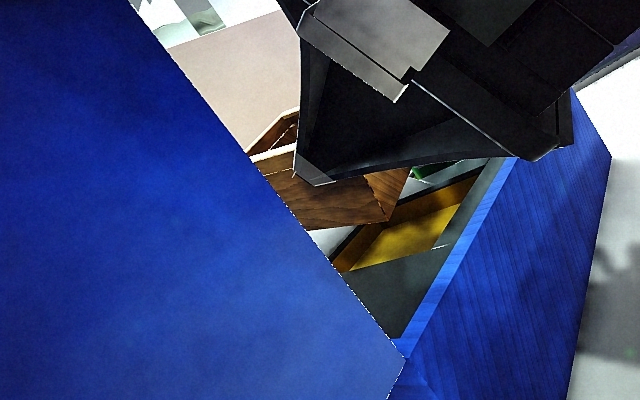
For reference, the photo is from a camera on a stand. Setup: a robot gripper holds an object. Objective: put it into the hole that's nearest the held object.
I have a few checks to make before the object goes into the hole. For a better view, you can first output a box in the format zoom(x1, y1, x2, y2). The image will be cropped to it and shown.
zoom(210, 40, 550, 380)
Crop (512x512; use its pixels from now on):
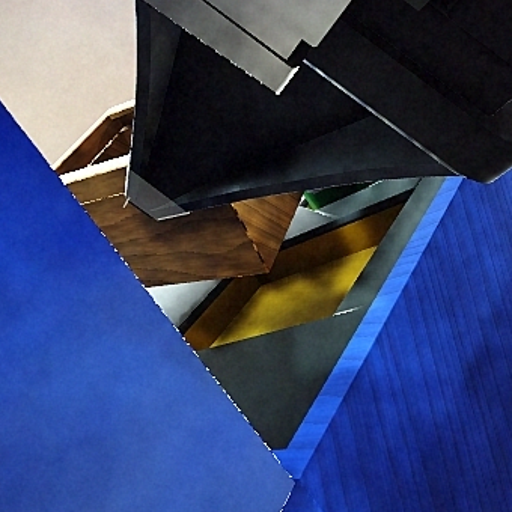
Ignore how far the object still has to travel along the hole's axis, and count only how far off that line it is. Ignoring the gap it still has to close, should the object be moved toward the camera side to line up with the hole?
Yes
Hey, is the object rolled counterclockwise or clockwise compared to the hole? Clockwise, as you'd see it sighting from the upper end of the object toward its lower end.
counterclockwise
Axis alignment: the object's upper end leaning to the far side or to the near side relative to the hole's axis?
near side
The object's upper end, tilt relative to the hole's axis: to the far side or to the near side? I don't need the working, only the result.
near side
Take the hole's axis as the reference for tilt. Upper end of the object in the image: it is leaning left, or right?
right
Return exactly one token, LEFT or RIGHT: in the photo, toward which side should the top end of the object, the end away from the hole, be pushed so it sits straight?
LEFT
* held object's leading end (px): (205, 228)
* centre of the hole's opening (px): (275, 279)
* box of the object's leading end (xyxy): [94, 161, 318, 294]
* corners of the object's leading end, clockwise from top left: (163, 198), (318, 161), (269, 273), (94, 294)
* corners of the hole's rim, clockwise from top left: (242, 258), (415, 187), (332, 314), (145, 363)
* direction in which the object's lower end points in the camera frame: [0.47, 0.77, 0.43]
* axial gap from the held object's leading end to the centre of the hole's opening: 0.0161 m
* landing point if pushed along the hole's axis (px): (239, 276)
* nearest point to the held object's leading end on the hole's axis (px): (236, 224)
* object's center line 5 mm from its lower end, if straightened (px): (195, 213)
